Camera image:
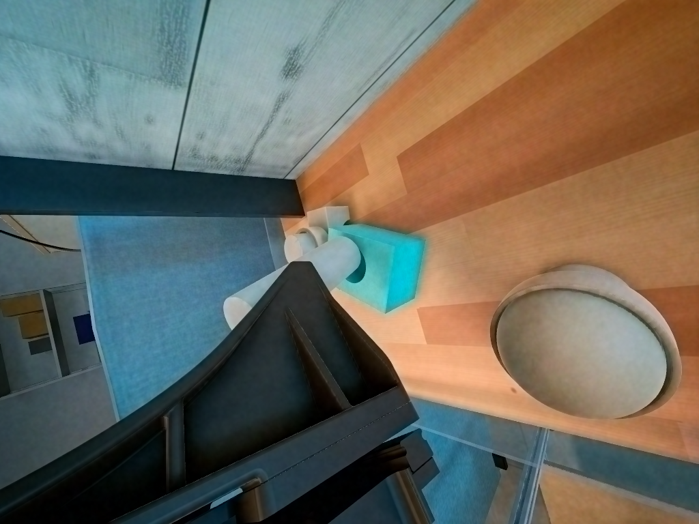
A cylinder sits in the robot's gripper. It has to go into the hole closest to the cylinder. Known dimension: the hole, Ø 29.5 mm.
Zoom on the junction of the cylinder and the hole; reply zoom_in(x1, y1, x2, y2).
zoom_in(300, 200, 400, 300)
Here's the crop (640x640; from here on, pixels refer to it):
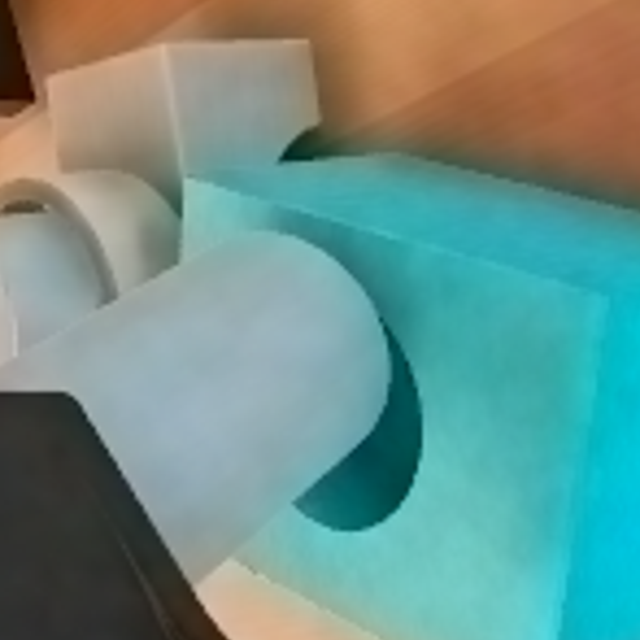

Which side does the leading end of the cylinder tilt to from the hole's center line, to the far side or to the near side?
Far side

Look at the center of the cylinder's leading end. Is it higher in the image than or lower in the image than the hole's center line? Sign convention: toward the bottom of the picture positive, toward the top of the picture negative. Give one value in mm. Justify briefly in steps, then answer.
Leading end at (281, 348), hole at (329, 411)
Gap along the axis ≈ 5.1 mm
Pushed straight in, it lands at (312, 341)
Its miss has a component of 71.2 px toward the top of the picture
Scale that way ≈ 8.38 px/mm
Offset = 71.2 / 8.38 = 8.5 mm
Answer: -8.5
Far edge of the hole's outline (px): (251, 427)
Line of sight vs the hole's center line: 47°
